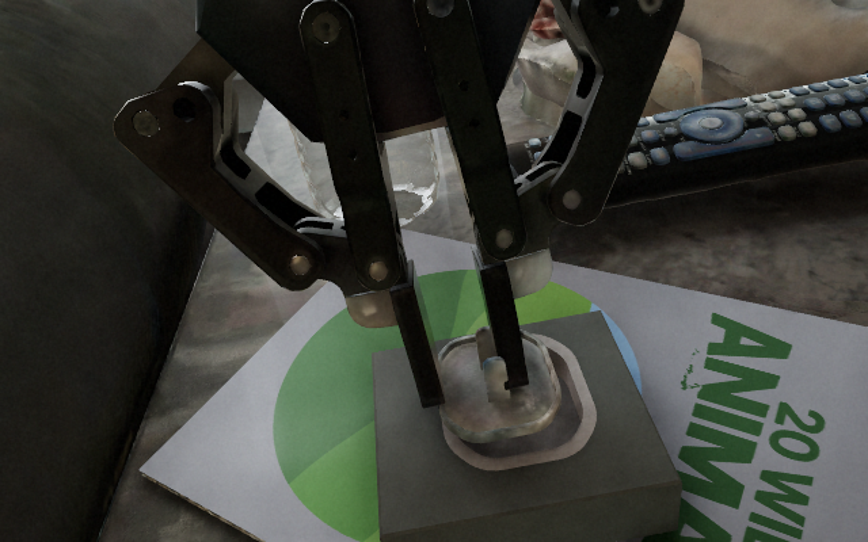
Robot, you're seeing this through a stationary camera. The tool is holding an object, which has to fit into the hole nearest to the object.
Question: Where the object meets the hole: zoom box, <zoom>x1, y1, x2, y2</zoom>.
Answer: <zoom>370, 222, 690, 542</zoom>
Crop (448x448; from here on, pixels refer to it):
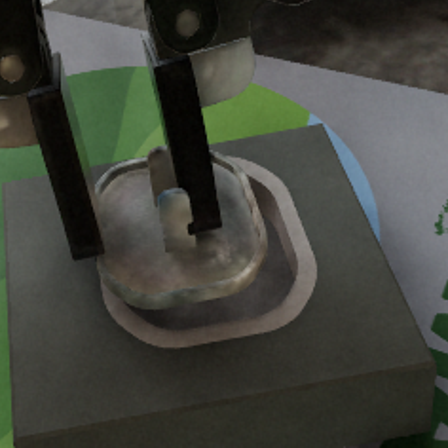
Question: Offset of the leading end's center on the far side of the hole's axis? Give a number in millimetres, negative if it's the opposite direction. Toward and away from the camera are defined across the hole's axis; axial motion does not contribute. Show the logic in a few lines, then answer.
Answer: Leading end at [175, 229], hole at [199, 242]
Gap along the axis ≈ 7.0 mm
Pushed straight in, it lands at [179, 252]
Its miss has a component of 7.0 px towards the camera
Scale that way ≈ 3.63 px/mm
Offset = 7.0 / 3.63 = 1.9 mm
Answer: -1.9
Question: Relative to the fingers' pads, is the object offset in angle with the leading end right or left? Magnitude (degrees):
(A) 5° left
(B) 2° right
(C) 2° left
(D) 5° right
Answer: C
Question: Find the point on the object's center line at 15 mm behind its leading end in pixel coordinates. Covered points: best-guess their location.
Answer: [167, 176]
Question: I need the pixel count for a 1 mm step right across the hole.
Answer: 4.8
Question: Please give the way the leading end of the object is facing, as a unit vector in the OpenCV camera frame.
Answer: [0.16, 0.79, 0.59]
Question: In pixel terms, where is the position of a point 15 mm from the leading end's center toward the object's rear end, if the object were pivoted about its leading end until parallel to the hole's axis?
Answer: [168, 176]
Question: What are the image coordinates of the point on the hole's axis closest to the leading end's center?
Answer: [196, 219]
